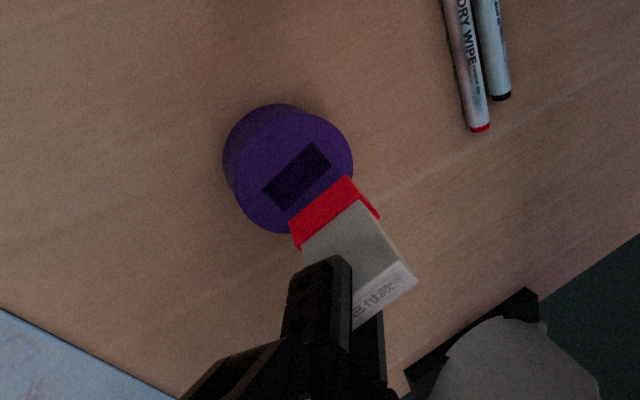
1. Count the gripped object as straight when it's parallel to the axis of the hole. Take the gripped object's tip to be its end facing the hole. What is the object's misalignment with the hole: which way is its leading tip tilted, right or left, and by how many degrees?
Right, 10 degrees
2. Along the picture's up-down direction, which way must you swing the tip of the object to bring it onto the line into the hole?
Downward
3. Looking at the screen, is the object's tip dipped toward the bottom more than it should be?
No
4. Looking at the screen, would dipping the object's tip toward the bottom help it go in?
Yes
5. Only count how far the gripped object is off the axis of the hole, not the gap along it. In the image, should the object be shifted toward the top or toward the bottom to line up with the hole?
Toward the top
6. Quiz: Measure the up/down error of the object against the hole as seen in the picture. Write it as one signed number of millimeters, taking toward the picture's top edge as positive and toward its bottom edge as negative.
-3.4 mm
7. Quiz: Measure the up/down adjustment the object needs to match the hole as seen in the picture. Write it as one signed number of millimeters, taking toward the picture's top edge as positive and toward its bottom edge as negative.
+3.4 mm
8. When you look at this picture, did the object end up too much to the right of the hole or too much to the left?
right
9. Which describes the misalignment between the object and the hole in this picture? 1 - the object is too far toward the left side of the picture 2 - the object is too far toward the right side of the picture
2
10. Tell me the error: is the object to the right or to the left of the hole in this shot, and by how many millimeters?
To the right, 1.3 millimeters
